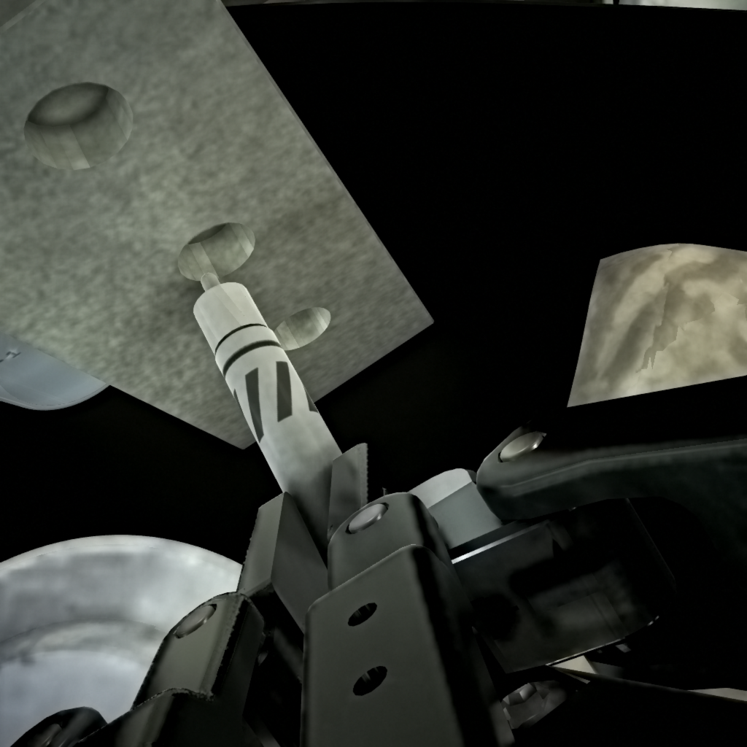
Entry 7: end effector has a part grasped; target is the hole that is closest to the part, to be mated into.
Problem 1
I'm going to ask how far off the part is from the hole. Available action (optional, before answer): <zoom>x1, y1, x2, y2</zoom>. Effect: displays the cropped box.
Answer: <zoom>80, 190, 330, 440</zoom>
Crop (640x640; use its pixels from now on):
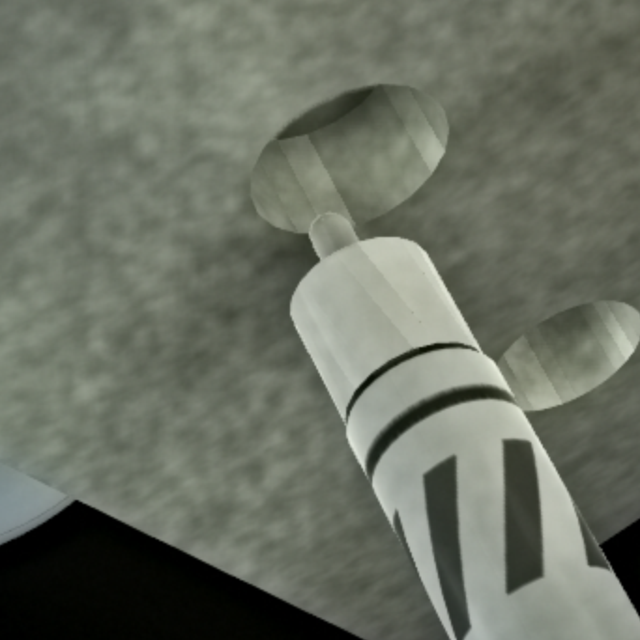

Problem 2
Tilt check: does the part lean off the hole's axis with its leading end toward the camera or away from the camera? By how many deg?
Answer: 1.8° away

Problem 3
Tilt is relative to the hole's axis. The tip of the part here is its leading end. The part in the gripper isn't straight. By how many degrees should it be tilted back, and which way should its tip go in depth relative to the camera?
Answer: 1.8°, tip toward the camera

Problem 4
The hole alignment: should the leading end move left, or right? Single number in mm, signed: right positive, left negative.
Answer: 3.9

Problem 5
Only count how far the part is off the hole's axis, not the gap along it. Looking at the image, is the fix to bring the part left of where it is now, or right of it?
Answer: The fix is to bring it right.

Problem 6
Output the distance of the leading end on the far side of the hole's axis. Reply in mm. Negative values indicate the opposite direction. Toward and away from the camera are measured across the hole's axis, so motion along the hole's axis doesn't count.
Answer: 1.5

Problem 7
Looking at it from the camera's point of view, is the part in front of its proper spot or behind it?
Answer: behind

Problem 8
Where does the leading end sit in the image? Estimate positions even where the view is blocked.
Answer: [323, 218]

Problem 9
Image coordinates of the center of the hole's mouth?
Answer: [351, 161]

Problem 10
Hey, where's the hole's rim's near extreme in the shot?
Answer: [320, 100]

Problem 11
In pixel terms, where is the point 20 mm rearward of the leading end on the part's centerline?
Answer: [431, 418]

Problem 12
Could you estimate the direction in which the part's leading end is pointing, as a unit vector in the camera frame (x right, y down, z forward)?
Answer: [-0.47, -0.76, 0.44]

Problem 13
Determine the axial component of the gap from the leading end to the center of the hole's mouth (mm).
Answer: 2.4

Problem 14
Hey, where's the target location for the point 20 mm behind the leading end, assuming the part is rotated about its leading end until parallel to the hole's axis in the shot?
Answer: [431, 422]

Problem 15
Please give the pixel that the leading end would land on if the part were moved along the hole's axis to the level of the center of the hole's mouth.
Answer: [310, 195]
